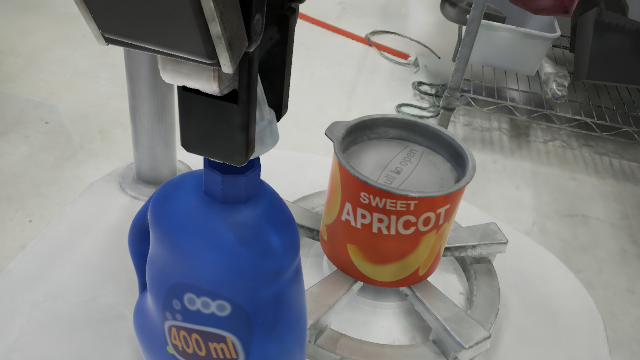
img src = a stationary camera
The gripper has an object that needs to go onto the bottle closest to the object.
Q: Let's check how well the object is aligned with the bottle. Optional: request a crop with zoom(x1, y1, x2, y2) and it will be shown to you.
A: zoom(190, 80, 320, 210)
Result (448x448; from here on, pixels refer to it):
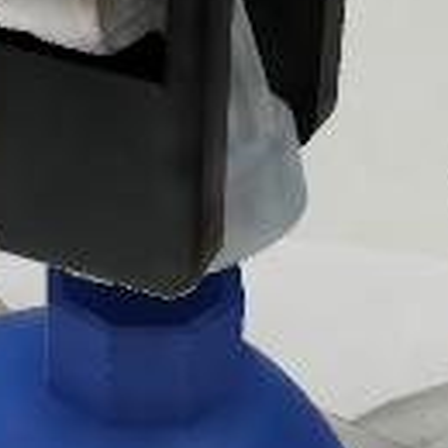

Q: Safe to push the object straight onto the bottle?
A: No. Swing the object's rear end 15.1 degrees right and 8.0 degrees to the near side, pivoting on its leading end. Move the object 2.8 mm left. Then push it straight on.
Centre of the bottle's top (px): (146, 275)
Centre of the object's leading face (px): (179, 222)
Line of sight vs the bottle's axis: 54.4 degrees
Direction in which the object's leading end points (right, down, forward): [0.15, 0.85, 0.50]
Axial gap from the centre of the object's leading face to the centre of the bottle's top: 6.2 mm
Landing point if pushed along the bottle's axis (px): (176, 276)
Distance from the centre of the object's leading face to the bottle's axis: 2.9 mm
